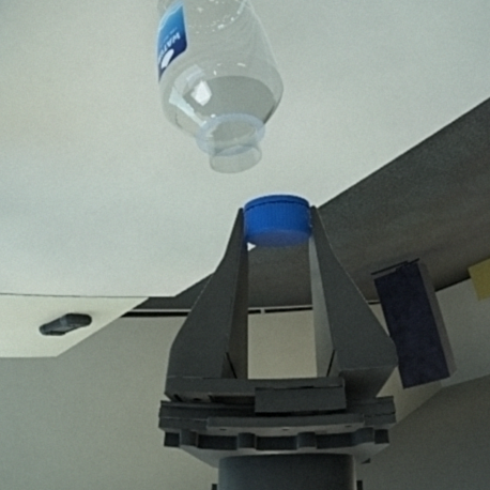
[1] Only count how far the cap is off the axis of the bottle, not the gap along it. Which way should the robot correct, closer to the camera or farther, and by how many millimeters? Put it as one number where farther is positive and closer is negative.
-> -15 mm
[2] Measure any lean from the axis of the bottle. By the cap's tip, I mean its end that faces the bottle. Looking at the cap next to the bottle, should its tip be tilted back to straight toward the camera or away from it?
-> Its tip should be tilted back away from the camera.
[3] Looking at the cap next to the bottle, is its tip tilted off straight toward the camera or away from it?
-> Its tip is tilted off toward the camera.
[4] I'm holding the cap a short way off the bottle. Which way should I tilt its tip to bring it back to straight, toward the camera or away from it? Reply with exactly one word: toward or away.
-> away
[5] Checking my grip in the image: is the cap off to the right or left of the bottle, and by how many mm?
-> Right, 13 mm
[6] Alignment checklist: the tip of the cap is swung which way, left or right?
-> right
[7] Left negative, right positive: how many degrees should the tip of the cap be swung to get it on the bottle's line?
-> -10°
